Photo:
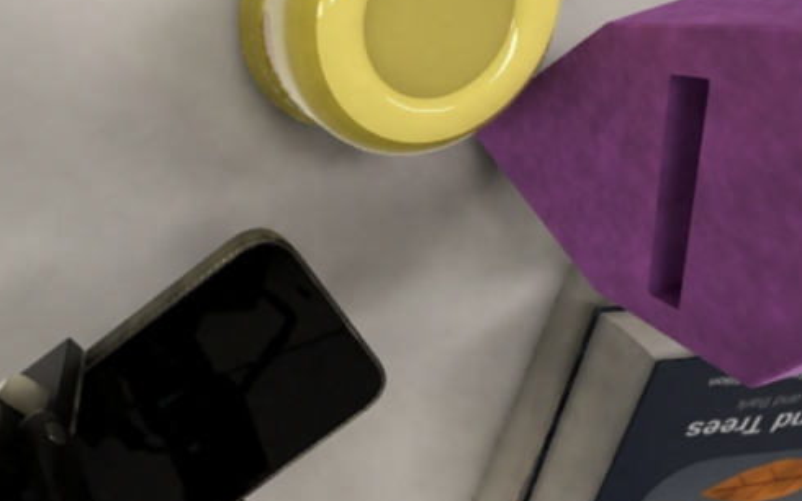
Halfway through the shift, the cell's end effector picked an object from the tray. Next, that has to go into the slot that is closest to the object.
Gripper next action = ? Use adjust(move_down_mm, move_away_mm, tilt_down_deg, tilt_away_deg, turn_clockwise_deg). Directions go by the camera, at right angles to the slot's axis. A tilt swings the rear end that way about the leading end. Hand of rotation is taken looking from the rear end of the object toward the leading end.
adjust(0.6, 4.9, -19, -7, 2)
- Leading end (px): (337, 304)
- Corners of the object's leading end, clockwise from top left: (277, 226), (287, 237), (390, 375), (377, 359)
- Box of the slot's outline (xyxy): [647, 74, 710, 310]
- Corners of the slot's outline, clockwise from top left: (670, 74), (710, 78), (678, 310), (647, 292)
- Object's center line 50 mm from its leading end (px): (206, 402)
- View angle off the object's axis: 88°
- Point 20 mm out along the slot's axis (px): (610, 220)
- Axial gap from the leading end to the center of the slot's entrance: 108 mm
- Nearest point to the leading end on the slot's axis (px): (335, 307)
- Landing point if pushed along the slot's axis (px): (687, 194)
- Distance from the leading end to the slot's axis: 5 mm
